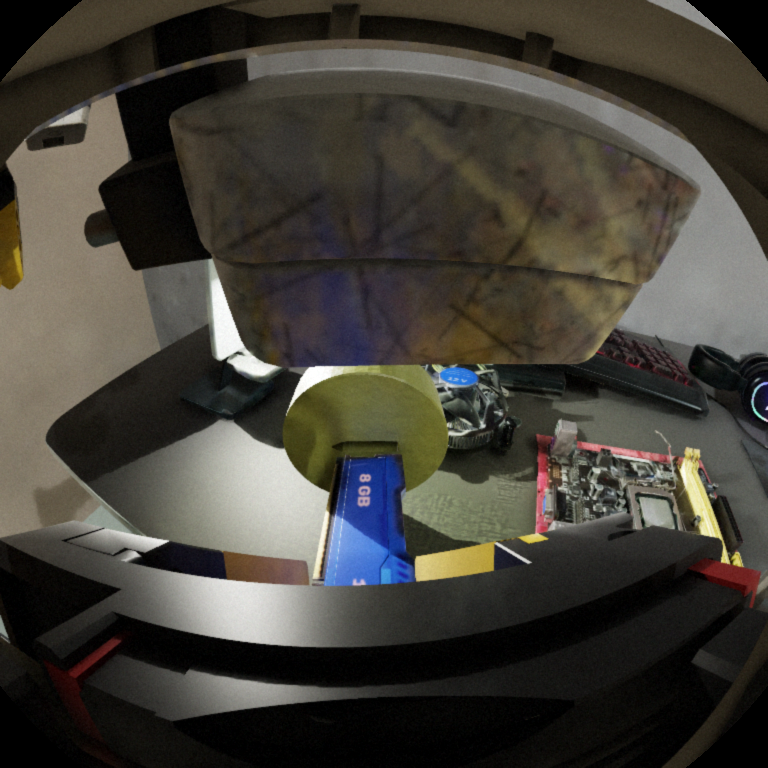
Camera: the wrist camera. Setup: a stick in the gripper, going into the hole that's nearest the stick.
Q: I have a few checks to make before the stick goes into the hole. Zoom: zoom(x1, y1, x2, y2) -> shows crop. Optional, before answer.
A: zoom(260, 410, 490, 640)
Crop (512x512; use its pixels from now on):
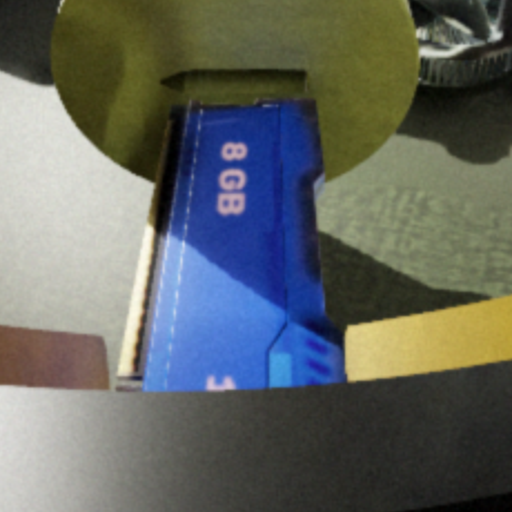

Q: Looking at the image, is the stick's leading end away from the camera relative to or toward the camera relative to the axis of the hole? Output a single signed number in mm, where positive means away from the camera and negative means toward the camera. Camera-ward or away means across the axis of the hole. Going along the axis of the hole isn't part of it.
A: 5.6

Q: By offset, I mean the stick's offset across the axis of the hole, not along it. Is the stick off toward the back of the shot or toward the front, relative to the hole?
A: Toward the back

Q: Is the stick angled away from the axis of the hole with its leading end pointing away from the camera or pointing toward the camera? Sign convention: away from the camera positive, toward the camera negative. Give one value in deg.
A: 11.5

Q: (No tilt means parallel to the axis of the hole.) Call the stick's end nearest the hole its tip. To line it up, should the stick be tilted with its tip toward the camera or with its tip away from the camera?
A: Tilt it 11.5° with its tip toward the camera.
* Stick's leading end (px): [242, 107]
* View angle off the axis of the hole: 41.2 degrees
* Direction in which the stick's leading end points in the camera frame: [-0.01, -0.33, 0.95]
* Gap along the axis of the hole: 2.3 mm
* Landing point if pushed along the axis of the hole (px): [242, 100]
